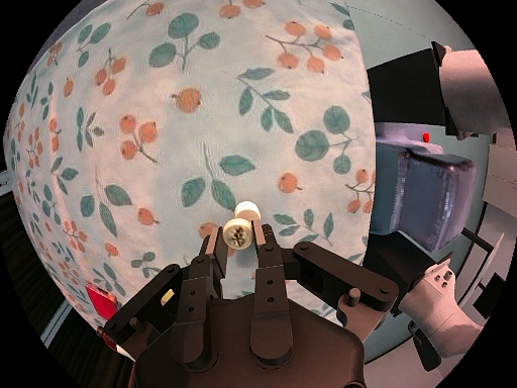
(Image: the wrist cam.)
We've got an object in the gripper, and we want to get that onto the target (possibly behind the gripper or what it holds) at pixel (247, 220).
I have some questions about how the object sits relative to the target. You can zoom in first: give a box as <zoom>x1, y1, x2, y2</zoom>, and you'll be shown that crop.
<zoom>180, 170, 290, 280</zoom>
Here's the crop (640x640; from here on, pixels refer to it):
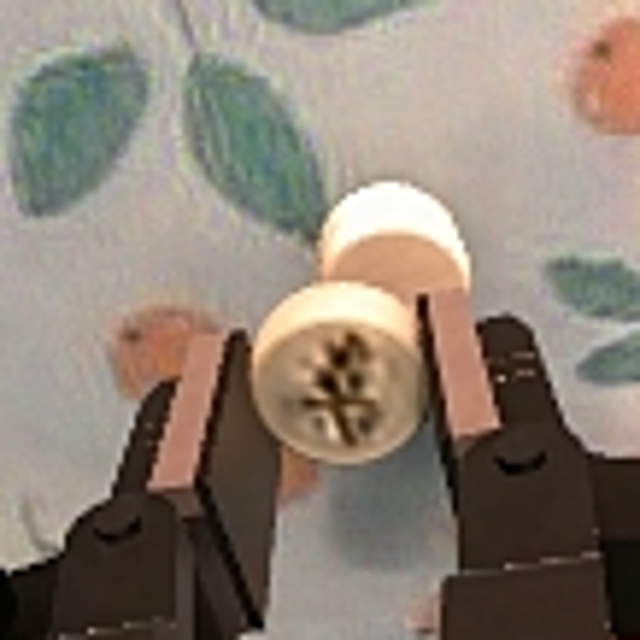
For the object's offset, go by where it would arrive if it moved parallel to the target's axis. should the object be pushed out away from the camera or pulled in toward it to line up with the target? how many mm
pushed out away from the camera, 2 mm
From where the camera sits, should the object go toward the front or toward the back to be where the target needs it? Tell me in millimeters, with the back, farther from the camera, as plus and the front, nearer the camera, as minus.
+2 mm
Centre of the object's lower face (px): [343, 357]
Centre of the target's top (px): [395, 294]
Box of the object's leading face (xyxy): [257, 278, 430, 430]
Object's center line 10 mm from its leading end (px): [342, 394]
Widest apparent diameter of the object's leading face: 173 px
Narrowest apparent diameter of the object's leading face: 150 px
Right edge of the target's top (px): [470, 292]
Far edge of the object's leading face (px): [346, 430]
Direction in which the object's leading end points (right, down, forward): [-0.08, -0.29, 0.95]
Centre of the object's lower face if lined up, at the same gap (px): [400, 370]
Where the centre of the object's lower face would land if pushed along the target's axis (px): [345, 282]
